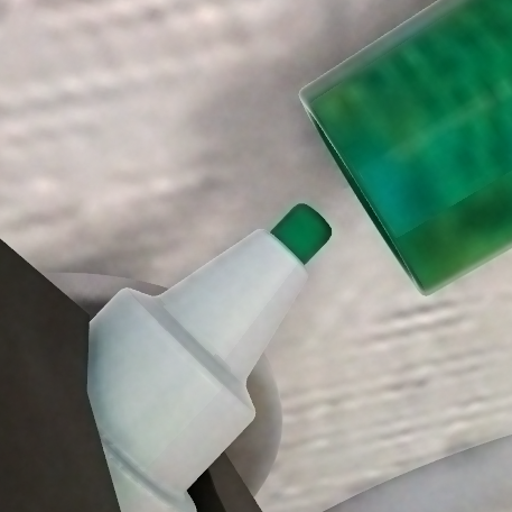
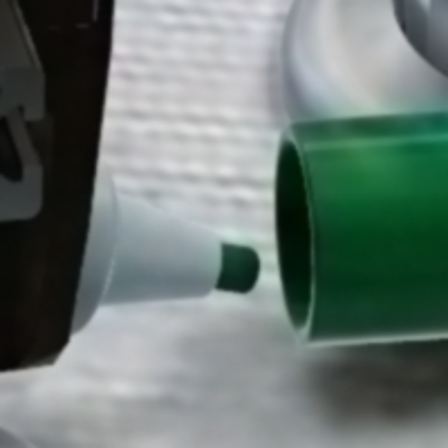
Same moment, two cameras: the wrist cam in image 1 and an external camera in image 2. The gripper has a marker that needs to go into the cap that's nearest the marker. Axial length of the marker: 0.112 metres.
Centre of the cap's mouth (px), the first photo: (359, 195)
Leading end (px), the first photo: (318, 215)
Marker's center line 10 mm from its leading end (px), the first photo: (225, 313)
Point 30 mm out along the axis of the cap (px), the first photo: (15, 405)
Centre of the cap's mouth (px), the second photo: (293, 234)
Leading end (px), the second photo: (253, 271)
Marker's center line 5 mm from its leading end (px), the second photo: (192, 262)
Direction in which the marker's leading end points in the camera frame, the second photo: [0.90, 0.14, 0.42]
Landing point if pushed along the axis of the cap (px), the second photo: (296, 268)
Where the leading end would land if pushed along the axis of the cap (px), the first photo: (356, 192)

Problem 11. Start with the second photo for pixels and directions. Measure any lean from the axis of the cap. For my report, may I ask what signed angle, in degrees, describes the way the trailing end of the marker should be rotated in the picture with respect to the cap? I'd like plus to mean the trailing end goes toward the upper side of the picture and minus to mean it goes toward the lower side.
-12°

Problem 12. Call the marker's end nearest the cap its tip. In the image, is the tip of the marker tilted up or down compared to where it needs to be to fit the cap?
down

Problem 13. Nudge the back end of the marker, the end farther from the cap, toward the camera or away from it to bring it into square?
Away from it

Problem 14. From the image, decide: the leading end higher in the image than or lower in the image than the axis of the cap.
Lower

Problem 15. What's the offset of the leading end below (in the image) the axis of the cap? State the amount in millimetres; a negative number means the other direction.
3

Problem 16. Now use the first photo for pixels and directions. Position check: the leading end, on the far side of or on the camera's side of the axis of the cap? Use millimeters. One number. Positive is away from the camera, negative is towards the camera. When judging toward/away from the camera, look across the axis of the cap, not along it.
3

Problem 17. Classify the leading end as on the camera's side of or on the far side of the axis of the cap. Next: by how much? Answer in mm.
3 mm to the far side

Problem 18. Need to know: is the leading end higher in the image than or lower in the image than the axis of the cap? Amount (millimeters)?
0 mm

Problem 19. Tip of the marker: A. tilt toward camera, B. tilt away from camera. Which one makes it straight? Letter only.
A

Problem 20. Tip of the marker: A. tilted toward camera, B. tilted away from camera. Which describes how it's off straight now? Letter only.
B
